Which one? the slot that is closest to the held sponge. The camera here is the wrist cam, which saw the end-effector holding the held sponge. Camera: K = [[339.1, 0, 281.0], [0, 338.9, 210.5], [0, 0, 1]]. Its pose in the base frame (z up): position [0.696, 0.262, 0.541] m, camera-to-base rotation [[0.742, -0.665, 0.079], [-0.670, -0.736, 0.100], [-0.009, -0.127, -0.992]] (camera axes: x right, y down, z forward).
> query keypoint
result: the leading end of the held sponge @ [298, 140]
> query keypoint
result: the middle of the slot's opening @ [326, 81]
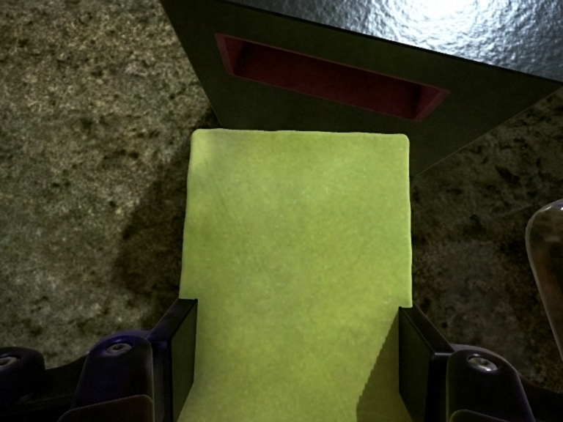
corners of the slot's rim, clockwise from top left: [222, 35], [442, 89], [413, 120], [234, 74]
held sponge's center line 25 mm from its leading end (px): [296, 213]
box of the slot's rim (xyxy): [222, 35, 442, 120]
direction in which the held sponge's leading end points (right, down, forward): [0.04, -0.99, 0.15]
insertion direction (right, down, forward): [0.26, -0.96, 0.12]
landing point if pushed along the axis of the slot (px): [315, 78]
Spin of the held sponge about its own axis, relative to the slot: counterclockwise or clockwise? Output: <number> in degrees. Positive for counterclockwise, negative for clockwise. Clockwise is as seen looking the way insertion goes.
1
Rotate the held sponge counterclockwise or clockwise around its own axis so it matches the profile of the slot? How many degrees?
1 deg clockwise
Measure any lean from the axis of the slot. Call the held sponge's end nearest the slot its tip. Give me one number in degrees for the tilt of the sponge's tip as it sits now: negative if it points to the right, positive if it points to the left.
+13°
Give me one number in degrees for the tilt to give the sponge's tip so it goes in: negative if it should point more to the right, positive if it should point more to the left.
-13°
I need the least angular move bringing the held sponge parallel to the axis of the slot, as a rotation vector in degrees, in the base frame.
[1, -1, -13]
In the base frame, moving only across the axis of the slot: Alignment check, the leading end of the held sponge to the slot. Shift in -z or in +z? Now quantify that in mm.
0 mm
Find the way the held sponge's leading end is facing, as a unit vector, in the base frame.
[0.70, 0.72, -0.02]
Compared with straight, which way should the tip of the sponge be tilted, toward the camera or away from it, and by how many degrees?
Toward the camera, 2°
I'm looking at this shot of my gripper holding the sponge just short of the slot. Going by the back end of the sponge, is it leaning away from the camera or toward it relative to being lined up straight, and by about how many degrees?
Toward the camera, 2°
